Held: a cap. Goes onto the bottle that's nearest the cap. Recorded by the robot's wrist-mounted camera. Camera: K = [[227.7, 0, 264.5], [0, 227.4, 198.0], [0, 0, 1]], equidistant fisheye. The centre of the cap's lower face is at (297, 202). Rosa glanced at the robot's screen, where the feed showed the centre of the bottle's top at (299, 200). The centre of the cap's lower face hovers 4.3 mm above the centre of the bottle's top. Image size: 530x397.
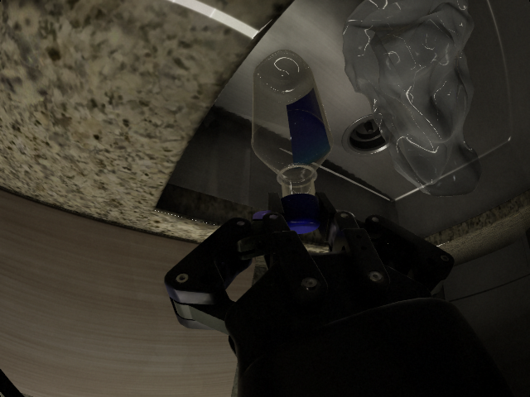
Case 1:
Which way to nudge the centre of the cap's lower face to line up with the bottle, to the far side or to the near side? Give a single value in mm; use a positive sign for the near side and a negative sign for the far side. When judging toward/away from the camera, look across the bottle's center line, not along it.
-5.4

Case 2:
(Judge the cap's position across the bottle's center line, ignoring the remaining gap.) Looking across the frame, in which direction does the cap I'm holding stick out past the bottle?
To the left.

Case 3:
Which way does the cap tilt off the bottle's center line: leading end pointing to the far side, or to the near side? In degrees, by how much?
Near side, 1°

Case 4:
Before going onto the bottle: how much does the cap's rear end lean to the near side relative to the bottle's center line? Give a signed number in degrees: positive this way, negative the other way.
-1
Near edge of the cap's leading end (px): (296, 193)
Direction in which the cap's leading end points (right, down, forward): [-0.03, -0.89, 0.45]
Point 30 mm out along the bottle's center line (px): (303, 238)
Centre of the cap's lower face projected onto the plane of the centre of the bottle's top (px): (297, 197)
